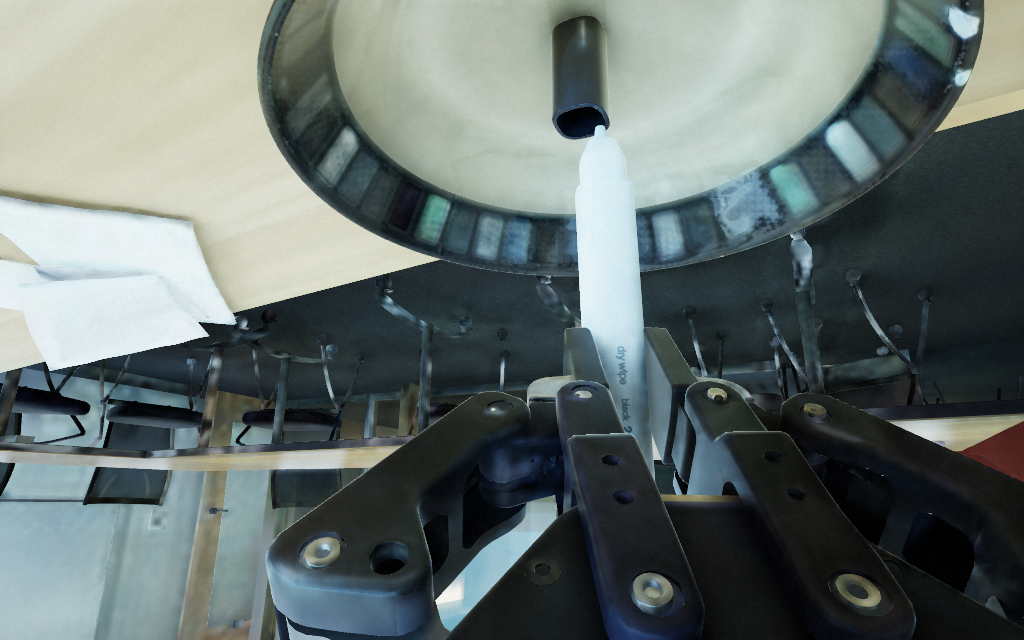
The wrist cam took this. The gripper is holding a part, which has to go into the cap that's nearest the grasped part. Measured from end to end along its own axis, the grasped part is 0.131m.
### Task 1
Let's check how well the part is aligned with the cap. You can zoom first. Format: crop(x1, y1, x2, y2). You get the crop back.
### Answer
crop(560, 90, 700, 230)
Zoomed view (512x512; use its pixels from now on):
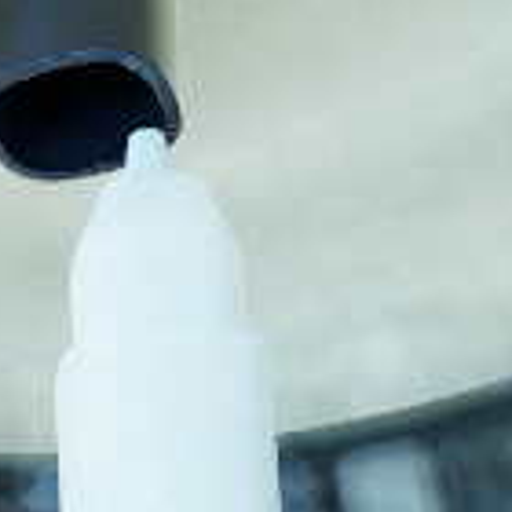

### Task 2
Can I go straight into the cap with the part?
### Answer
No. Move the part 6.1 mm to the left and 2.6 mm toward the viewer. Then guide it straight in.

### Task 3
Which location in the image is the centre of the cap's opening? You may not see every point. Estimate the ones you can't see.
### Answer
(77, 119)

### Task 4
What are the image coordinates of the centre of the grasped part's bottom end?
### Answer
(145, 134)

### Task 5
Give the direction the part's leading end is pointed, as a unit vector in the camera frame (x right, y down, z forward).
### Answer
[0.00, -0.95, 0.32]

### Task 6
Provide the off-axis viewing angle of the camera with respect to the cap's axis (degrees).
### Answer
54

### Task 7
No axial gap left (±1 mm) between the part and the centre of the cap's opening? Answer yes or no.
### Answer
Yes

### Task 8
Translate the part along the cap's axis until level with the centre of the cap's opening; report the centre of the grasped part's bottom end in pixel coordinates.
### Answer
(145, 130)

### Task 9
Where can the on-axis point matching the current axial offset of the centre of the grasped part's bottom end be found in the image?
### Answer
(77, 122)

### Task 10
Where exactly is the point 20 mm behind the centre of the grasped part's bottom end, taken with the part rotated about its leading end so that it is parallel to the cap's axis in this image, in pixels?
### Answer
(154, 330)

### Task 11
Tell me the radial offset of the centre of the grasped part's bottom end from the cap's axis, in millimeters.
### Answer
6.6
